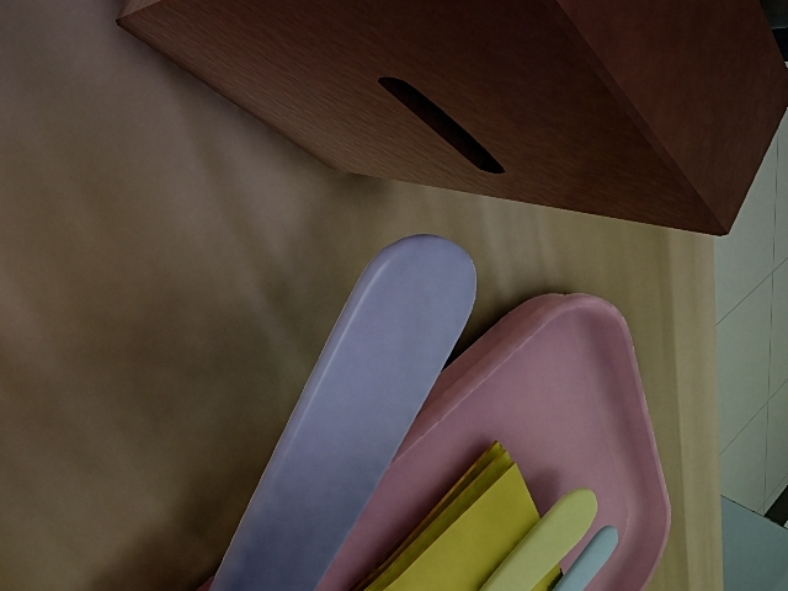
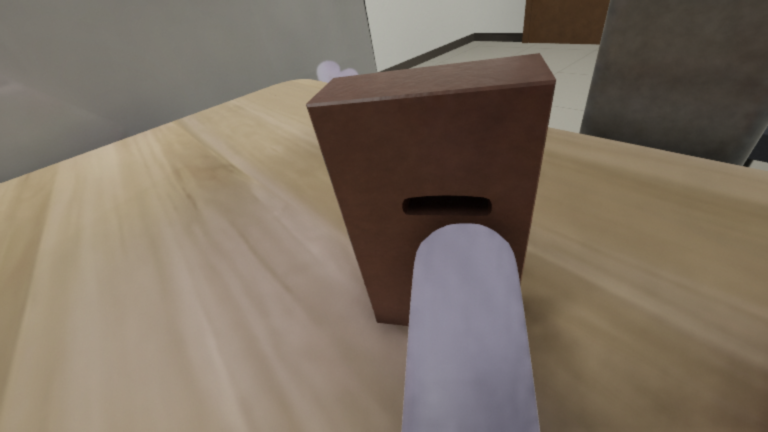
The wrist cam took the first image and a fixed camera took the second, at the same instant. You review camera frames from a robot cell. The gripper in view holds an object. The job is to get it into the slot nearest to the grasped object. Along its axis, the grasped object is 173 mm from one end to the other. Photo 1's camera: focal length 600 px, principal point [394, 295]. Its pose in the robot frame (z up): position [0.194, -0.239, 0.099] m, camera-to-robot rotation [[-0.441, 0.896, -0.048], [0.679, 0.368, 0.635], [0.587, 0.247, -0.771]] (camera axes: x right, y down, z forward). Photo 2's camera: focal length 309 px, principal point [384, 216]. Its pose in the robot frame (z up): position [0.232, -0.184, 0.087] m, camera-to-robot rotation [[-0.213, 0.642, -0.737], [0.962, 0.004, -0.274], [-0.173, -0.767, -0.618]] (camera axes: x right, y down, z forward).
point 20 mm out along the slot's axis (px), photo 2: [439, 262]
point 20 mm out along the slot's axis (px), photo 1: [382, 263]
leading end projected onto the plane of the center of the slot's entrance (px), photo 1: [497, 153]
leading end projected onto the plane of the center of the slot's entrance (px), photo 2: [466, 190]
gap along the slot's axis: 0.013 m
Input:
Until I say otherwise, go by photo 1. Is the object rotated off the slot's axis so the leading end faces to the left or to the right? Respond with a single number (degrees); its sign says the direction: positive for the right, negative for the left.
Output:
3.0
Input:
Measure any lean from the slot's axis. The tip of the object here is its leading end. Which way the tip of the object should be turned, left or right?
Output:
It should be turned to the left.
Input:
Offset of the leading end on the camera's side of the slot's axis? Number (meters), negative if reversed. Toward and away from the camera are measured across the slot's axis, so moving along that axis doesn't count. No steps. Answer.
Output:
0.000
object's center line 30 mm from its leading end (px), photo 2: [463, 368]
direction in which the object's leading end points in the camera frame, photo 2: [0.19, -0.71, 0.68]
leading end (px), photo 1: [453, 242]
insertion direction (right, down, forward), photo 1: [0.44, -0.90, 0.05]
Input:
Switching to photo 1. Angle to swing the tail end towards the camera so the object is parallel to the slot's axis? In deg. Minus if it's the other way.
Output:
4.1
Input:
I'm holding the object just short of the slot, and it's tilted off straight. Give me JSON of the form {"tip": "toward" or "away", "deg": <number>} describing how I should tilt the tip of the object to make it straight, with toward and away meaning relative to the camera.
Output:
{"tip": "away", "deg": 4.1}
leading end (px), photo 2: [465, 225]
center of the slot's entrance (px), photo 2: [445, 205]
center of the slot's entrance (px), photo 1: [448, 129]
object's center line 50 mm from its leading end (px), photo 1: [271, 568]
